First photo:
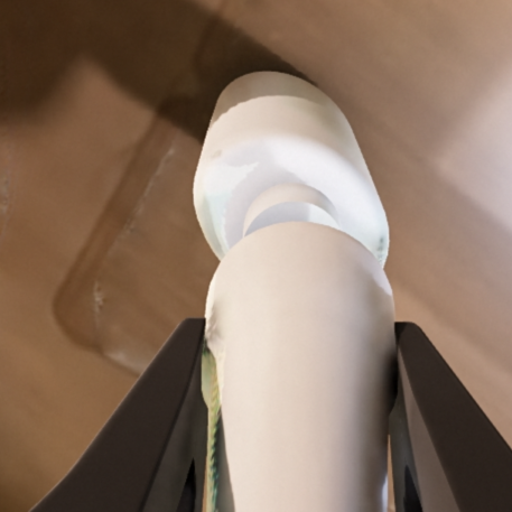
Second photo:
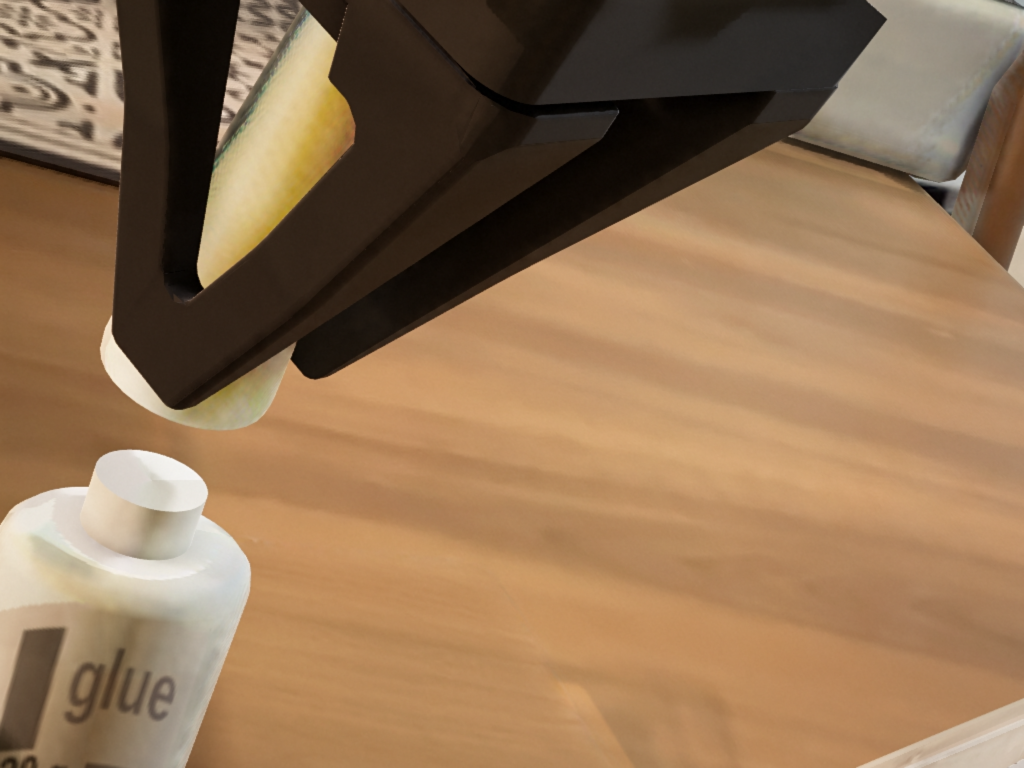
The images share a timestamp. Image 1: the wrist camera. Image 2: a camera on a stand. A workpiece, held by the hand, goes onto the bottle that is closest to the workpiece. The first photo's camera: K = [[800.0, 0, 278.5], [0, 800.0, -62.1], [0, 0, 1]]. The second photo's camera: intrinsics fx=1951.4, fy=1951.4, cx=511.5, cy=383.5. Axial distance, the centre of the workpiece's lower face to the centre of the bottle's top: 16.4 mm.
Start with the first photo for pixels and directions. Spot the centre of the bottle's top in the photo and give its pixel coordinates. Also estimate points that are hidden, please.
(293, 251)
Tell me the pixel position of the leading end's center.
(300, 300)
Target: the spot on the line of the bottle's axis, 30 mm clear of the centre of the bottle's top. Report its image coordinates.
(301, 363)
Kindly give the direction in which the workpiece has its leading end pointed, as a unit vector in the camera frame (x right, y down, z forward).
[0.05, -0.21, 0.98]
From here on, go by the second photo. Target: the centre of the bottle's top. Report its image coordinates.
(152, 480)
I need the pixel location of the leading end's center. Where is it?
(185, 374)
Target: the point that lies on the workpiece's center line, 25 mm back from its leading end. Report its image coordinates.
(253, 225)
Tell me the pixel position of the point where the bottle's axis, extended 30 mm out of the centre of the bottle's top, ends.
(215, 287)
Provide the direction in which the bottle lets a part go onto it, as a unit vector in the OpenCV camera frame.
[-0.34, 0.86, 0.38]
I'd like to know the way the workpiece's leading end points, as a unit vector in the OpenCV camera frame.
[-0.43, 0.75, 0.50]
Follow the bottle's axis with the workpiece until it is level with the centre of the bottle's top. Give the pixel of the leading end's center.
(151, 477)
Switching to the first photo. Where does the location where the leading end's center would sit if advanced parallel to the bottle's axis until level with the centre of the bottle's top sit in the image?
(296, 247)
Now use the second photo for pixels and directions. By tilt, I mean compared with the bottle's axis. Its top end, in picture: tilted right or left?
right
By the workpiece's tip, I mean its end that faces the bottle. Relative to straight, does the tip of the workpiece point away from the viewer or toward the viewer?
away
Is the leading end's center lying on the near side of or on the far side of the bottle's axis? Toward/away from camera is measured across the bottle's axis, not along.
far side
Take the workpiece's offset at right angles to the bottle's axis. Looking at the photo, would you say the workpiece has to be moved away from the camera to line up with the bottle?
No
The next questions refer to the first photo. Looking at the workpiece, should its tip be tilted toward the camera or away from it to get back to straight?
away
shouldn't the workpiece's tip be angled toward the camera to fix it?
no
